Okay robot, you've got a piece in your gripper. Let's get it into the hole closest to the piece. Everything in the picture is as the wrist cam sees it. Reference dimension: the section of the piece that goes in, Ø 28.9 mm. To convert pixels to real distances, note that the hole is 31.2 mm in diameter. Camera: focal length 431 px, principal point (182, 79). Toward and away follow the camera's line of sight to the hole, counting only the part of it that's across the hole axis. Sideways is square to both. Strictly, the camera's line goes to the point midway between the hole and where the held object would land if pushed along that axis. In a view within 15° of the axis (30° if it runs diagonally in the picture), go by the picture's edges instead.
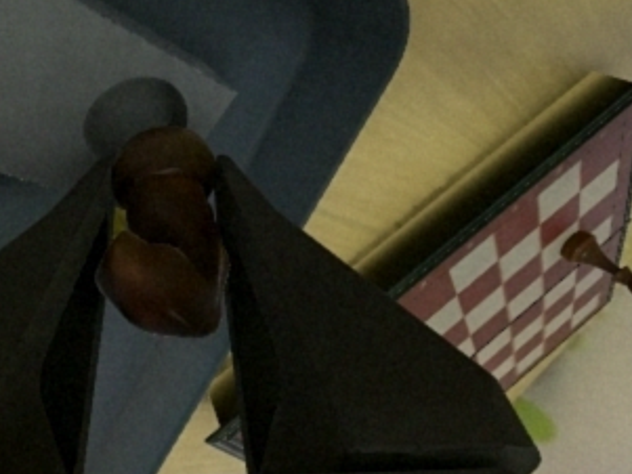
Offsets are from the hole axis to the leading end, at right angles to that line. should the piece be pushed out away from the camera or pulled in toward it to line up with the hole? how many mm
pulled in toward the camera, 8.4 mm
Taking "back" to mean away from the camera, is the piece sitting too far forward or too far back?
too far back
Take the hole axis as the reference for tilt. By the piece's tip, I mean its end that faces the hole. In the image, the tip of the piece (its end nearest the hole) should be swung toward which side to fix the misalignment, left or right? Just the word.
left
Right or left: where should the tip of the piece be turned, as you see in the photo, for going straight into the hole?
left
